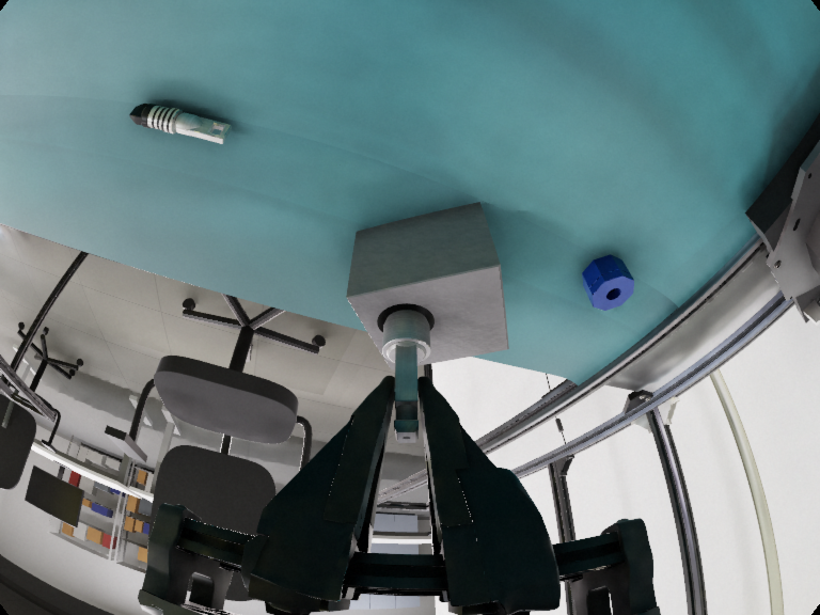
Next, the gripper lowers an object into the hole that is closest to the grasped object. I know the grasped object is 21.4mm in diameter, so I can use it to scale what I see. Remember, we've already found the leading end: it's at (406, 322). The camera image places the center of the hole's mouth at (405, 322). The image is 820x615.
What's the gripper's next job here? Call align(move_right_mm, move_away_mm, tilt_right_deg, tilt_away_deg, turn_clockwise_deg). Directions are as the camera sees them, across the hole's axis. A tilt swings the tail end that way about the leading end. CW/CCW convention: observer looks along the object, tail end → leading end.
align(-0.3, 0.3, 1, -1, 0)
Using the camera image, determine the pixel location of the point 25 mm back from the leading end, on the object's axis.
(406, 368)
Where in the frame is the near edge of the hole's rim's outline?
(405, 303)
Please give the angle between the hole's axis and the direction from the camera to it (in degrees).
51.1
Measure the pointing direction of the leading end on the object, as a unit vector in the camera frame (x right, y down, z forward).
[-0.01, -0.76, 0.65]
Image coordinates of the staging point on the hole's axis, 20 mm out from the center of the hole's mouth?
(406, 358)
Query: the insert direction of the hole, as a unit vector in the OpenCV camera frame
[-0.02, -0.75, 0.66]
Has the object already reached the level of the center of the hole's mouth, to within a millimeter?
yes
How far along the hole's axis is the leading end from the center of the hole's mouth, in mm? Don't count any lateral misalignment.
0 mm
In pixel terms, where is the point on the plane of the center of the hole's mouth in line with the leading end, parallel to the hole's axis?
(406, 322)
